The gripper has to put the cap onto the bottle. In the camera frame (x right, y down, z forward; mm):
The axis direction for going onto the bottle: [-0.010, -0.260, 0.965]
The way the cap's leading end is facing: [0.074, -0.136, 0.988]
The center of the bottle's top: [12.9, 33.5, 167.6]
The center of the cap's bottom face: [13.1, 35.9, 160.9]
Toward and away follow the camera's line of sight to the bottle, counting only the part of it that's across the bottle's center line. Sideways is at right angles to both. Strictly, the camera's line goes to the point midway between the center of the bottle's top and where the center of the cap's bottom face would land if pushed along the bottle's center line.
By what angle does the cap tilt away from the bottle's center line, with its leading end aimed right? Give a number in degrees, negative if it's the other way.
3

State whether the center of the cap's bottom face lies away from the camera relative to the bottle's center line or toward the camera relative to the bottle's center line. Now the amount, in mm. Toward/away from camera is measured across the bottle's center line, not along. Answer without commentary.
away, 0.6 mm

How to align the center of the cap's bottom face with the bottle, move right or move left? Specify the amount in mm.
left, 0.1 mm

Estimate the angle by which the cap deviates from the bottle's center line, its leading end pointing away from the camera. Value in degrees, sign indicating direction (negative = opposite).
8
